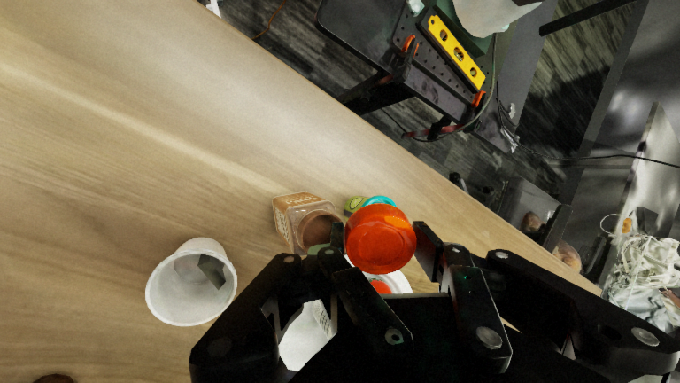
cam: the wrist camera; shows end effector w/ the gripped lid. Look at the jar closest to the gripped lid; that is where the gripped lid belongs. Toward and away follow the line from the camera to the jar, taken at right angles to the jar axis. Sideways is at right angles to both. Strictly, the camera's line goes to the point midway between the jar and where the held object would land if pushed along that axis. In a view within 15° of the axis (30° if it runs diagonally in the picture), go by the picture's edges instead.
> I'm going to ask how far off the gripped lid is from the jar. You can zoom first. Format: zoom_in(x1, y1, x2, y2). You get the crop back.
zoom_in(230, 150, 430, 350)
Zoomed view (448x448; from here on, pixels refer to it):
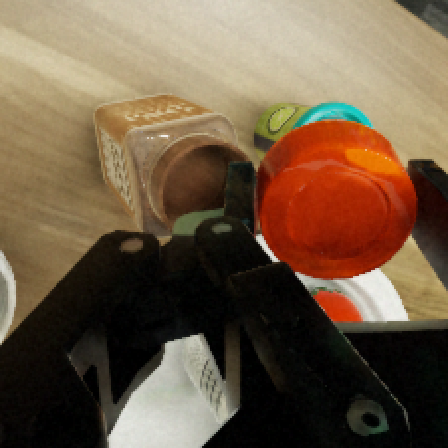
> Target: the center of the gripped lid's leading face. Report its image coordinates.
(329, 186)
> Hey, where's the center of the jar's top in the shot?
(209, 192)
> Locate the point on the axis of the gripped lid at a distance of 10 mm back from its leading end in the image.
(335, 206)
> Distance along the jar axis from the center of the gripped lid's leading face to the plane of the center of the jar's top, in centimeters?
4.16 cm
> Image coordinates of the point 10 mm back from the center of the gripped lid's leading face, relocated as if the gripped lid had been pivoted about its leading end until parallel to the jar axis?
(348, 196)
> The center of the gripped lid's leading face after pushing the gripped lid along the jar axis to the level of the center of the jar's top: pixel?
(266, 156)
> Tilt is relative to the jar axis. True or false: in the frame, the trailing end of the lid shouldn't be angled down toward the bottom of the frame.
True
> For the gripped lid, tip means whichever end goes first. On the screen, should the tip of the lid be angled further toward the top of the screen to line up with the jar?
No
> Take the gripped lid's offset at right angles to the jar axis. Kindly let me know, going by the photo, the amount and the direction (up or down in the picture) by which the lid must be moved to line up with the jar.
Down, 20.9 mm
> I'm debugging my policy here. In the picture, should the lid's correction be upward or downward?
Downward
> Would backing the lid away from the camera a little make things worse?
Yes
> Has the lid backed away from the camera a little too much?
Yes
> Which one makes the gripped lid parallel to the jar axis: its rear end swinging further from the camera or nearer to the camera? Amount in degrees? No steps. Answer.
10° further
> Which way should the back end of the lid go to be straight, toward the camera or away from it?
Away from the camera, by 10°.
